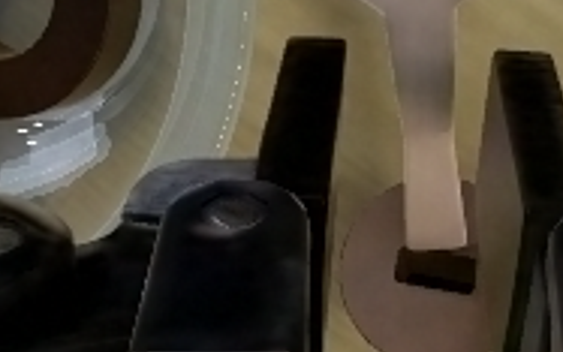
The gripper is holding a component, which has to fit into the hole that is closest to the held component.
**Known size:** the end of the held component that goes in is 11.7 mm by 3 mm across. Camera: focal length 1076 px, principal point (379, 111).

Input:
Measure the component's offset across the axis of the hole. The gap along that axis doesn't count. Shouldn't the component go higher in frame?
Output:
No

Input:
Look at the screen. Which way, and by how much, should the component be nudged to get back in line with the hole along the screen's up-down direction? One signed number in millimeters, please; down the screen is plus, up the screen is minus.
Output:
+4.5 mm

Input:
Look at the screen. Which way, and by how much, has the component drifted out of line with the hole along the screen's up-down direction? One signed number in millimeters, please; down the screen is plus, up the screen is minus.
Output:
-4.5 mm

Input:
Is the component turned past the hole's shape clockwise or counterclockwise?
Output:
counterclockwise

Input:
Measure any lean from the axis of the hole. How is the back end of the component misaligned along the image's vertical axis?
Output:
Tilted up

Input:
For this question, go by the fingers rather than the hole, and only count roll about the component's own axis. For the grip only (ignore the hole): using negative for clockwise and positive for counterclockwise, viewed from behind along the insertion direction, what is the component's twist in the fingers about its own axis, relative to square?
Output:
6°

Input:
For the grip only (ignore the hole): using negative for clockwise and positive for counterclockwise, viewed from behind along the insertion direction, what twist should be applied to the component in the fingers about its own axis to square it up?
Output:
-6°

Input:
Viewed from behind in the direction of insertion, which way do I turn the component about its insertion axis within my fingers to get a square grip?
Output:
Clockwise
